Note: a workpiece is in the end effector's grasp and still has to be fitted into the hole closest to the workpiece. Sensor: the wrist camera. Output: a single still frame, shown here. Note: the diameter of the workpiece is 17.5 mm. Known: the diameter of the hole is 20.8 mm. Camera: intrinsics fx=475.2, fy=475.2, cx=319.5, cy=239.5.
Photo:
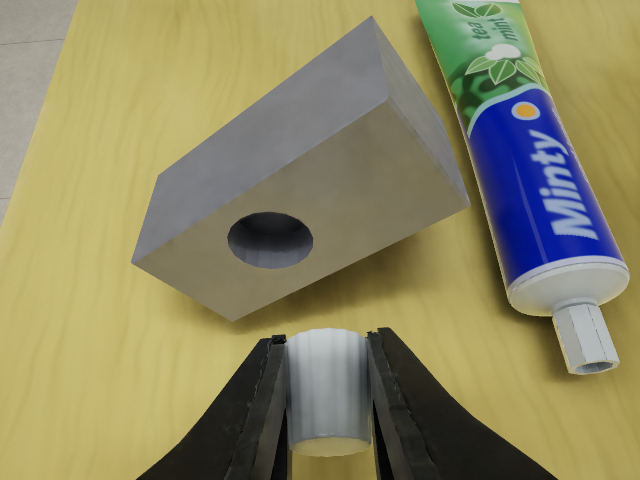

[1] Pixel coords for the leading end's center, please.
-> [325, 345]

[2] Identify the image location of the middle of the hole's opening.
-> [270, 242]

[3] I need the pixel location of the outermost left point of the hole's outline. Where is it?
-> [227, 241]

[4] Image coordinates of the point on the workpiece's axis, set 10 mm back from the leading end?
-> [327, 395]

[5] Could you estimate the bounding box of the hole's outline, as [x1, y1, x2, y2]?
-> [227, 212, 313, 268]

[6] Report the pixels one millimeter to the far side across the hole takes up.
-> 2.8

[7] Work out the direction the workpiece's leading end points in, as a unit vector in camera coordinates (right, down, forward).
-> [-0.03, -0.80, 0.60]

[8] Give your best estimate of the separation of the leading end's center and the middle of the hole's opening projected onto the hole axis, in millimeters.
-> 29

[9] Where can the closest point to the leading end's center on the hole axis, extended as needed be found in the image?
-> [263, 349]

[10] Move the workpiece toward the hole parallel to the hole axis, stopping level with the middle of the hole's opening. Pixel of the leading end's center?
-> [322, 238]

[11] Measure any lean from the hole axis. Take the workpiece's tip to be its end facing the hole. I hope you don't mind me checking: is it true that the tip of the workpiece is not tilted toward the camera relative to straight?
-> No

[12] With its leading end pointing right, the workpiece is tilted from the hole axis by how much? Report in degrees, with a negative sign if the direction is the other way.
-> -1

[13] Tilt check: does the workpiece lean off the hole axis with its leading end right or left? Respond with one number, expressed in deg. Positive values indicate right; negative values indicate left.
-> -1

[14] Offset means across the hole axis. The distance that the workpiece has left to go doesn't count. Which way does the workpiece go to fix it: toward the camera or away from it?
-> Away from the camera, 2 mm.

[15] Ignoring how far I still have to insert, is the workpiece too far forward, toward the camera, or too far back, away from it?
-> It's too far forward.
